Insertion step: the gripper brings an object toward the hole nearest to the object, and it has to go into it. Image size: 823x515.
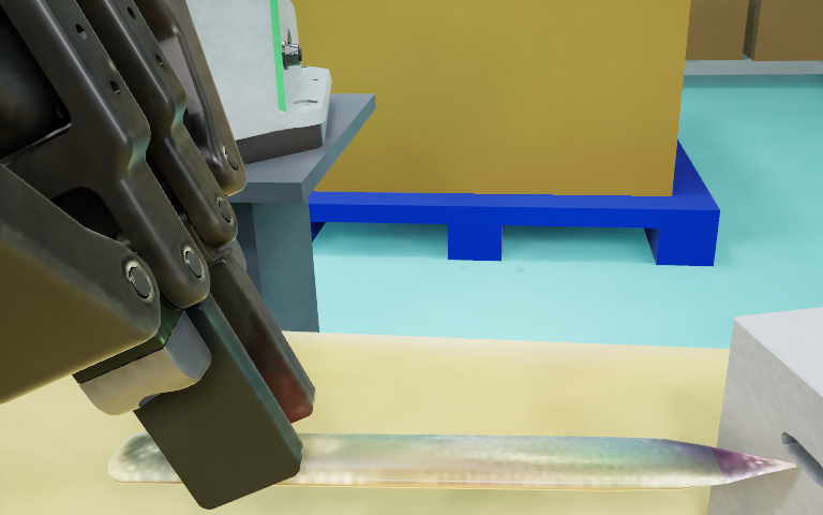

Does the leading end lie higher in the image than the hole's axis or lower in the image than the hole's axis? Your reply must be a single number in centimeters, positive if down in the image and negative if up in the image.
0.08

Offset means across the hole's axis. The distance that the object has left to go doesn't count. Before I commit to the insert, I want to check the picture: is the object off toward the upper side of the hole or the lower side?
It's off toward the lower side in the picture.

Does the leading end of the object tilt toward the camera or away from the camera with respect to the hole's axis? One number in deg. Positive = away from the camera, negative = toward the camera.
-10

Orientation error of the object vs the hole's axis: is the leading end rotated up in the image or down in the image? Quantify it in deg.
down, 9 degrees

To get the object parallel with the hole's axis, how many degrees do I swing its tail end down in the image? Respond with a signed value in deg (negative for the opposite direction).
9

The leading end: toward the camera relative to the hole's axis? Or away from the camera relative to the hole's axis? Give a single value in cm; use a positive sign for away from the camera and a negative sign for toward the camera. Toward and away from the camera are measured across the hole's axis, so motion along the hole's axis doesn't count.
0.06
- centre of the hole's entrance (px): x=804, y=459
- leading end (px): x=795, y=465
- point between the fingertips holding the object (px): x=263, y=449
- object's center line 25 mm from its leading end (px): x=663, y=463
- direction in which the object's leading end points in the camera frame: [1.00, 0.00, -0.06]
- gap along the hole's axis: 0.17 cm
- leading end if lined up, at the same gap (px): x=796, y=460
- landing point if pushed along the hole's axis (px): x=803, y=464
